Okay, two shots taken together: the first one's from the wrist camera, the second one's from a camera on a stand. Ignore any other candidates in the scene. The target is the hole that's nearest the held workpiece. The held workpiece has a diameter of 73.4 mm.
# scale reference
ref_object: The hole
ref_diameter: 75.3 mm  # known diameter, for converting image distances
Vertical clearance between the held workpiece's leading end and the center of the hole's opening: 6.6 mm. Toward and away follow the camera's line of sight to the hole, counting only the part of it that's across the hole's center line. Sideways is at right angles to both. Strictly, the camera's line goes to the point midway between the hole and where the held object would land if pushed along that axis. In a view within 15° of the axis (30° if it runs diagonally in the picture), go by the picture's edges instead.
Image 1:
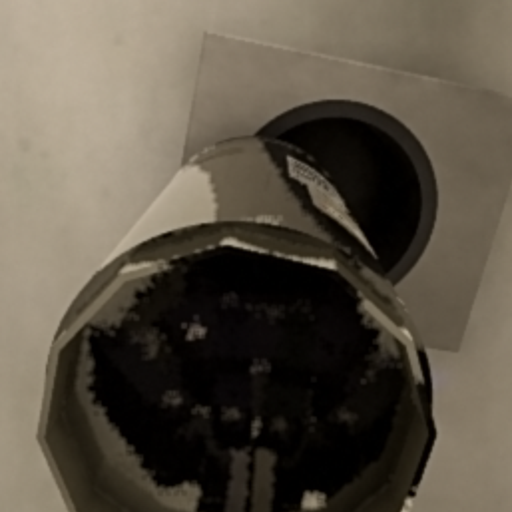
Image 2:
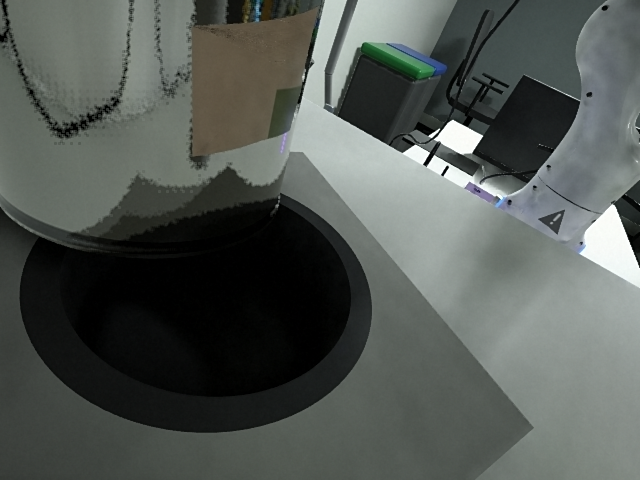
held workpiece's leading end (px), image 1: (252, 228)
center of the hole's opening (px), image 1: (331, 209)
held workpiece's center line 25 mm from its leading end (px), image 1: (250, 248)
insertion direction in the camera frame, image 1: [-0.07, -0.25, 0.97]
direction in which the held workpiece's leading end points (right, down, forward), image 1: [0.03, -0.24, 0.97]
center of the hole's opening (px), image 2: (226, 262)
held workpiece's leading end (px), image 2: (158, 179)
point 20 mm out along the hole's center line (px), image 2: (238, 206)
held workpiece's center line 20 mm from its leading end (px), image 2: (158, 113)
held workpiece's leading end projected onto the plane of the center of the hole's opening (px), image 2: (157, 197)
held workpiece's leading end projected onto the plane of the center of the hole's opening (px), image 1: (251, 224)

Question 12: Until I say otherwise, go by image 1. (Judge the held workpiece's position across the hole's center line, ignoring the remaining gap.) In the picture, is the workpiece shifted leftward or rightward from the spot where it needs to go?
It's shifted leftward.

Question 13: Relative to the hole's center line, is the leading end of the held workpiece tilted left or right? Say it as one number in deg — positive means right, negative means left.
+5

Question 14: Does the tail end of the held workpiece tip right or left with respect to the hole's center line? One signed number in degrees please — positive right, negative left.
-5

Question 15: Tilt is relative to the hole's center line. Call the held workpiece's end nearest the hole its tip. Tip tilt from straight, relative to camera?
3° away from the camera.

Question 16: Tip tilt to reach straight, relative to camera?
3° toward the camera.

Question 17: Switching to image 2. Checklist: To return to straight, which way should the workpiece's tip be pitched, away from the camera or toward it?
The tip should be pitched 5° away from the camera.

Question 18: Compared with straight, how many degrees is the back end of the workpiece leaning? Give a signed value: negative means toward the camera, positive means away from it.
+5°
